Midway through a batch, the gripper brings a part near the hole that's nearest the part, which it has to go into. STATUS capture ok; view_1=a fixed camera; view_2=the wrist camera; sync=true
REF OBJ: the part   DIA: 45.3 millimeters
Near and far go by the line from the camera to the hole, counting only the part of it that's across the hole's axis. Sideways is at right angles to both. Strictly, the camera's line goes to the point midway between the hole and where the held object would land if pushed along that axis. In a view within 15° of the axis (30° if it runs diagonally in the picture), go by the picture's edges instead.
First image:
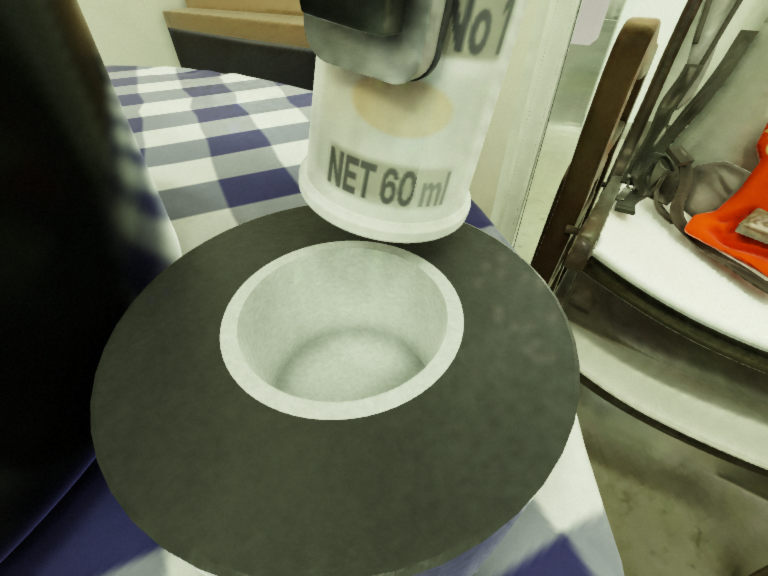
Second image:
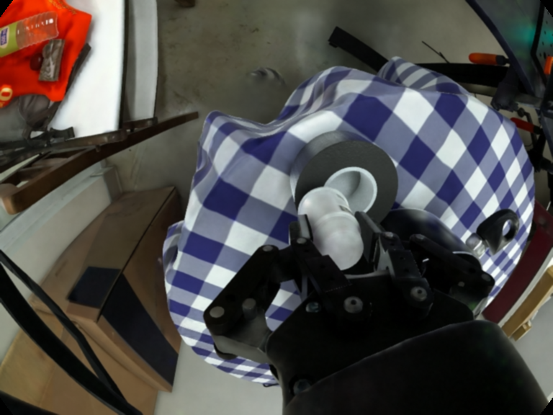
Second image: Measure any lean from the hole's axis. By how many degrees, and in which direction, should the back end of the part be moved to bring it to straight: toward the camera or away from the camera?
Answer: 10°, away from the camera
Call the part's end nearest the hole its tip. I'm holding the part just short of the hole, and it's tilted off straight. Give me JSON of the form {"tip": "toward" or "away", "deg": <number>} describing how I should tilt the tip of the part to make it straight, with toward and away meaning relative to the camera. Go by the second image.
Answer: {"tip": "toward", "deg": 10}
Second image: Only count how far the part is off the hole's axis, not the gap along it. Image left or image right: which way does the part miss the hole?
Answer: Image left
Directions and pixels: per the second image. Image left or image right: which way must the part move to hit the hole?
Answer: Image right
